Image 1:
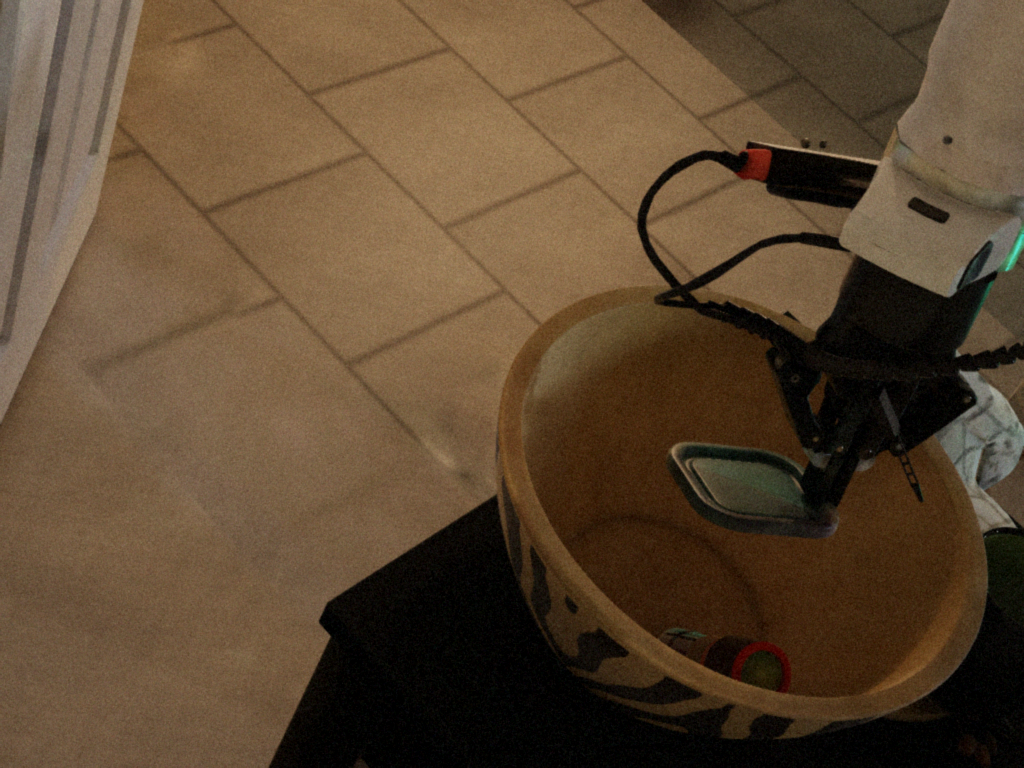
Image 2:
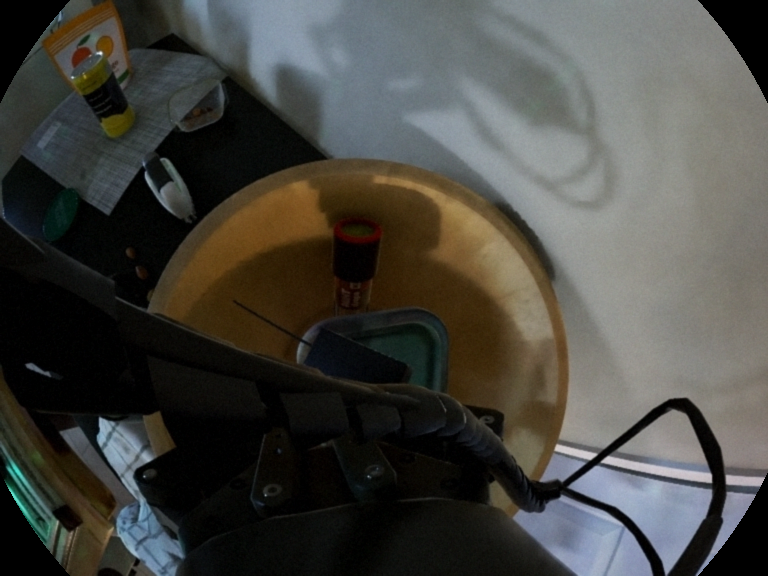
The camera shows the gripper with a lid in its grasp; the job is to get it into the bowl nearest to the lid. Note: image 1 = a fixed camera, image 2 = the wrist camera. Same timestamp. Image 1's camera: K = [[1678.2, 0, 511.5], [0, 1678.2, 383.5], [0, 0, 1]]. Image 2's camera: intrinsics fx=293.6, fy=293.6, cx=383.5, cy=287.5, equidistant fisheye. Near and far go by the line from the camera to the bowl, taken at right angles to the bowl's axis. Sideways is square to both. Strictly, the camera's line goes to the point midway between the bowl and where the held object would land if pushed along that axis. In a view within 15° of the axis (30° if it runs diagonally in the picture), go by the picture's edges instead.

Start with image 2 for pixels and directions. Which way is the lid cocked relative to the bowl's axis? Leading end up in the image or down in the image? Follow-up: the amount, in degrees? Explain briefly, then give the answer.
Leading end at [377, 382]
10 mm back along its center line: [382, 390]
If it were straight, that would be at [381, 384]
The difference has a component of 6.3 px down in the image
At about 1.66 px/mm, that's 6.3 / 1.66 = 3.8 mm
Its back end leans asin(3.8 / 10) = 22° that way, so its leading end points up in the image
So: up, 22°

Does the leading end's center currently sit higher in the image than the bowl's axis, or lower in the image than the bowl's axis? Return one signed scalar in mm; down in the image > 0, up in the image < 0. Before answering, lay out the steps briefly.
Leading end at [377, 382], bowl at [366, 376]
Gap along the axis ≈ 51.2 mm
Pushed straight in, it lands at [362, 376]
Its miss has a component of 0.4 px up in the image
Scale that way ≈ 1.25 px/mm
Offset = 0.4 / 1.25 = 0.3 mm
So: -0.3

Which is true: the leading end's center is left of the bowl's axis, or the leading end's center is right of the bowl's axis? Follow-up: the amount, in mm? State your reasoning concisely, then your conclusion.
Leading end at [377, 382], bowl at [366, 376]
Gap along the axis ≈ 51.2 mm
Pushed straight in, it lands at [362, 376]
Its miss has a component of 4.2 px left
Scale that way ≈ 1.25 px/mm
Offset = 4.2 / 1.25 = 3.4 mm
So: left, 3.4 mm

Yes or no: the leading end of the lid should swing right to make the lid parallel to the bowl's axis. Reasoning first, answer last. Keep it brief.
Leading end at [377, 382]
10 mm back along its center line: [382, 390]
If it were straight, that would be at [381, 384]
The difference has a component of 1.3 px right
At about 1.66 px/mm, that's 1.3 / 1.66 = 0.8 mm
Its back end leans asin(0.8 / 10) = 5° that way, so its leading end points left
So: yes

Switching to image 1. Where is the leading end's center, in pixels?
[749, 493]

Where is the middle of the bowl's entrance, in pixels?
[708, 541]

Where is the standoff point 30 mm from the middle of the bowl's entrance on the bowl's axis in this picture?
[729, 512]

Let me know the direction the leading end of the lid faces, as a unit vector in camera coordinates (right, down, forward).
[-0.24, 0.88, 0.41]

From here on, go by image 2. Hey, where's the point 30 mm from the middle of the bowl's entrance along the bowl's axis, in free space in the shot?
[375, 380]

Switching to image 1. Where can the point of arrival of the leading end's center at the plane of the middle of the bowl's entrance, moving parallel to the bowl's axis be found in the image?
[714, 542]

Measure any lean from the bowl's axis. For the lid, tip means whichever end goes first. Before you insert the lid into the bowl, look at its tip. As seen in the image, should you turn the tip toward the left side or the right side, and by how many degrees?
The left side, 15 degrees
